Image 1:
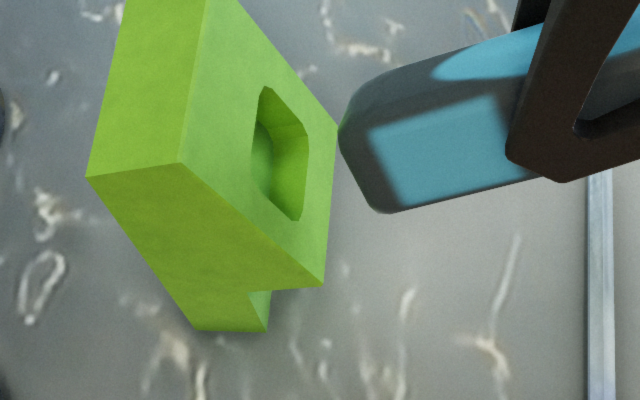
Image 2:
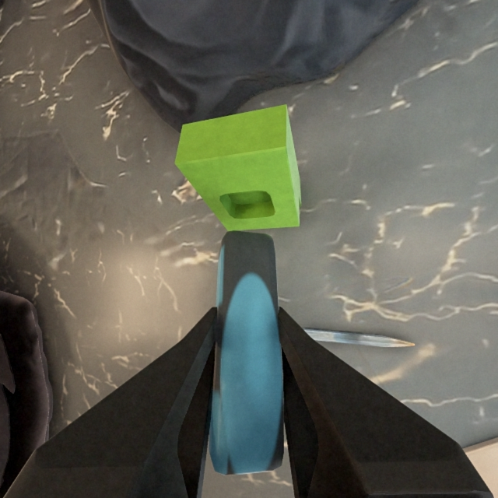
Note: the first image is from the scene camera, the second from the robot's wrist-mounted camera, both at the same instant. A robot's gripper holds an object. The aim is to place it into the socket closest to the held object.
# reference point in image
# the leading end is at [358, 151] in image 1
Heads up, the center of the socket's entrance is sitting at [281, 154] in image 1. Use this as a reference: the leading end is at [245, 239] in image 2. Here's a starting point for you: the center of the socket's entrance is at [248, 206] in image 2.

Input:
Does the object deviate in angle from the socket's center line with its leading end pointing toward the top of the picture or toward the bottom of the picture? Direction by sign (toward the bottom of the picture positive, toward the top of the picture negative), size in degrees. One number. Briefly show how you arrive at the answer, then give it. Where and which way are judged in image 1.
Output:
Leading end at [358, 151]
50 mm back along its center line: [577, 90]
If it were straight, that would be at [583, 118]
The difference has a component of 28.3 px toward the top of the picture
At about 4.9 px/mm, that's 28.3 / 4.9 = 5.8 mm
Its back end leans asin(5.8 / 50) = 7° that way, so its leading end points toward the bottom of the picture
Final answer: 7

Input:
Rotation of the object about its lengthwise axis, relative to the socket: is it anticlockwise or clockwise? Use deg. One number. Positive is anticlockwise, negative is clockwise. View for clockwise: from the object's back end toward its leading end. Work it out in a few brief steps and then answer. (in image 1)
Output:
Across its leading end, its midline runs from [338, 112] to [377, 188]
Matched to the socket, that would run from [336, 128] to [379, 172]
So it's rolled about 27° clockwise
Final answer: -27

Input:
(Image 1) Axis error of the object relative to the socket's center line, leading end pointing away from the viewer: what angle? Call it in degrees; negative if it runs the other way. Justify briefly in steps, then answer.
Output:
If it were straight, the object would be seen about 69° from end-on
It's seen about 68° from end-on
Its back end leans 69 - 68 = 1° toward the viewer, so its leading end points away from the viewer
Final answer: 1

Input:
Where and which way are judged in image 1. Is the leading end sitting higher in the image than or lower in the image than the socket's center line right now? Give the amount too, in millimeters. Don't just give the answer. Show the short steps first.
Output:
Leading end at [358, 151], socket at [281, 154]
Gap along the axis ≈ 18.9 mm
Pushed straight in, it lands at [285, 162]
Its miss has a component of 8.3 px toward the bottom of the picture
Scale that way ≈ 4.22 px/mm
Offset = 8.3 / 4.22 = 2.0 mm
Final answer: 2.0 mm lower

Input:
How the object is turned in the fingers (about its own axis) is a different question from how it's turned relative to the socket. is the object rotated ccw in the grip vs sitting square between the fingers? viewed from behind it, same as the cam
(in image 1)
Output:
no

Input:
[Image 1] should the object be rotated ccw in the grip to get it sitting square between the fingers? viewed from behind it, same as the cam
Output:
yes

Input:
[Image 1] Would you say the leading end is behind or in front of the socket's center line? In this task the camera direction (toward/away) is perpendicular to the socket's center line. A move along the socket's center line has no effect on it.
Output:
behind

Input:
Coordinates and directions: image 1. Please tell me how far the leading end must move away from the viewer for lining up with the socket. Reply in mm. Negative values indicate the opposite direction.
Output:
-1.3

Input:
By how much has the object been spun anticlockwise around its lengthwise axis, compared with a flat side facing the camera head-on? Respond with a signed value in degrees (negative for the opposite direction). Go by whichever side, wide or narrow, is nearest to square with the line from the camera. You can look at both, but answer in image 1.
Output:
28
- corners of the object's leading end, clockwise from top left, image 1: [349, 87], [385, 161], [368, 218], [327, 141]
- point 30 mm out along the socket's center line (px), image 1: [401, 136]
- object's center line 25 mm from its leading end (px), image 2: [245, 286]
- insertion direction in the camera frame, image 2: [0.06, -0.93, 0.36]
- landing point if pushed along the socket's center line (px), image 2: [247, 208]
